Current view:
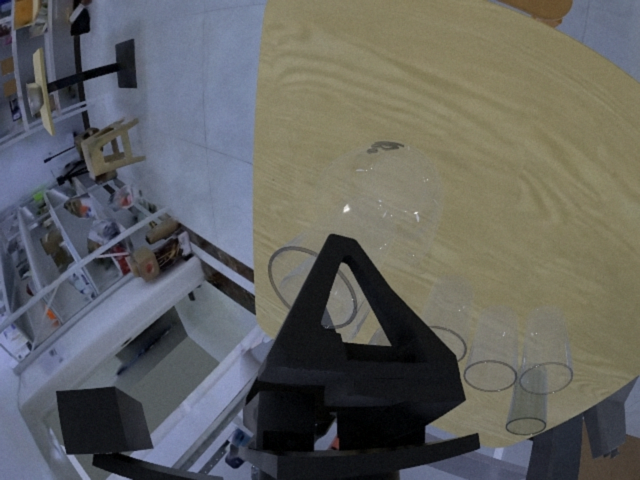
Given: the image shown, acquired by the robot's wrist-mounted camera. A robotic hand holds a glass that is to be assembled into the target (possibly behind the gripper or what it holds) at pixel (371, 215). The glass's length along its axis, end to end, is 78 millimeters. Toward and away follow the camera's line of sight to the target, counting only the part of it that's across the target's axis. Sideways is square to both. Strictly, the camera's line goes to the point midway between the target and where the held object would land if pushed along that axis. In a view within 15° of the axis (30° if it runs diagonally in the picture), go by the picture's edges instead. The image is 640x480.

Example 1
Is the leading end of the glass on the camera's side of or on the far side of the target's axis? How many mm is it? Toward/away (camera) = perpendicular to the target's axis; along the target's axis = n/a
Far side, 6.9 mm
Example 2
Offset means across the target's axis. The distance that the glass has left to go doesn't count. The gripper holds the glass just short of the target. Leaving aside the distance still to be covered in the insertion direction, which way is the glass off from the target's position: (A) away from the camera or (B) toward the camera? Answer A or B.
A
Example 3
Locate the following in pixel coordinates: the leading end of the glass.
(365, 224)
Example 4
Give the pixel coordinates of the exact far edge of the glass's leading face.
(349, 242)
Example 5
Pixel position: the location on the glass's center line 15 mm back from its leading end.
(357, 234)
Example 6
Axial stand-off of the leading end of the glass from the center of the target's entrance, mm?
2.5 mm
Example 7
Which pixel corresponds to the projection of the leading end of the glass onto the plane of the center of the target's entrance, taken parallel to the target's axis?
(367, 222)
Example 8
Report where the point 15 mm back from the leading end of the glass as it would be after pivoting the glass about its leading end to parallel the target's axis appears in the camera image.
(357, 234)
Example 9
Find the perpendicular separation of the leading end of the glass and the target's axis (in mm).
6.9 mm
